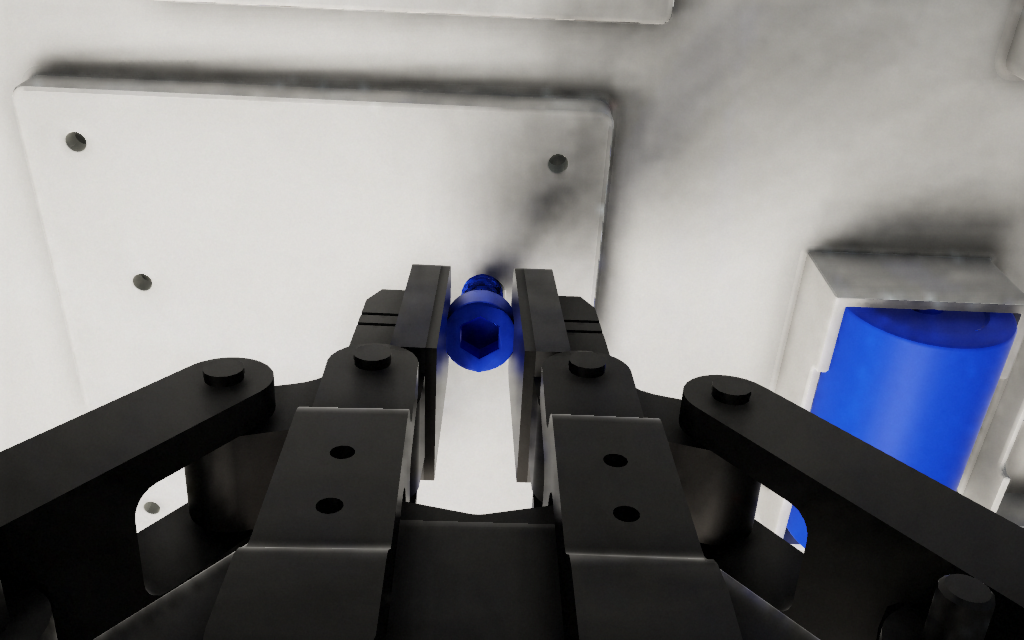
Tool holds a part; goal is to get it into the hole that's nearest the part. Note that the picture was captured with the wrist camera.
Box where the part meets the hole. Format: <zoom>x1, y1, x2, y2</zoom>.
<zoom>380, 230, 570, 420</zoom>
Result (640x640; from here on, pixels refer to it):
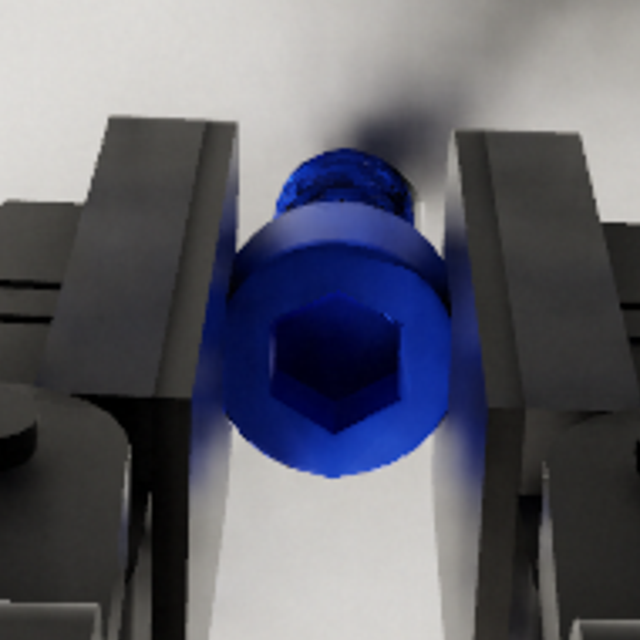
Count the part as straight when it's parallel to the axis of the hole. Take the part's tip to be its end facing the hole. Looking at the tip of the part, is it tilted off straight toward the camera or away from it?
Away
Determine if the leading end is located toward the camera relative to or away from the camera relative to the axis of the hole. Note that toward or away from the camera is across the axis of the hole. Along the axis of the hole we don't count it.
Toward
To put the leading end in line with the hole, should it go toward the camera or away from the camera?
Away
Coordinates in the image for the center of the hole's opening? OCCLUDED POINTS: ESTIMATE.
[349, 221]
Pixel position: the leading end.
[344, 212]
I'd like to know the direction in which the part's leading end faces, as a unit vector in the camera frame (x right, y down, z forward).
[-0.01, -0.30, 0.95]
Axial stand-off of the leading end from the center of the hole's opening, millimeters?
3.1 mm
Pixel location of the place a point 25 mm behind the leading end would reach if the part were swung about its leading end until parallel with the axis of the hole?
[331, 441]
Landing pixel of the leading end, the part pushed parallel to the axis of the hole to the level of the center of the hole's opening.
[346, 188]
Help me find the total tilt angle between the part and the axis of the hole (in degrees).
13°
